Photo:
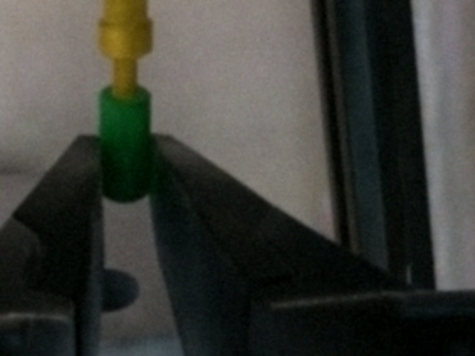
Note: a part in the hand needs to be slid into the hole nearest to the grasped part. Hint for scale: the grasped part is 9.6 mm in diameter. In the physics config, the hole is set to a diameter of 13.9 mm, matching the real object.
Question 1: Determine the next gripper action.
Tilt the part's back end 12° to the far side, pivoting on its leading end. Move the part 0.004 m left and 0.003 m to the near side. Then guide it straight in.
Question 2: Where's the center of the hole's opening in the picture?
[103, 289]
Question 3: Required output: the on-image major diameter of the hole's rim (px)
75
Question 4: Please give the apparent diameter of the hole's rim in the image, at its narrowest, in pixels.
44
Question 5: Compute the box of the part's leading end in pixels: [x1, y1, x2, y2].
[98, 174, 149, 205]
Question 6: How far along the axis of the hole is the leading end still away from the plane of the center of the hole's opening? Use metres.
0.018 m
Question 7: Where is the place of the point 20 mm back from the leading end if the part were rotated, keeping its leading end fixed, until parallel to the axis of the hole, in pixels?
[122, 85]
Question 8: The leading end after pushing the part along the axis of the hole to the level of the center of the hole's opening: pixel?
[125, 278]
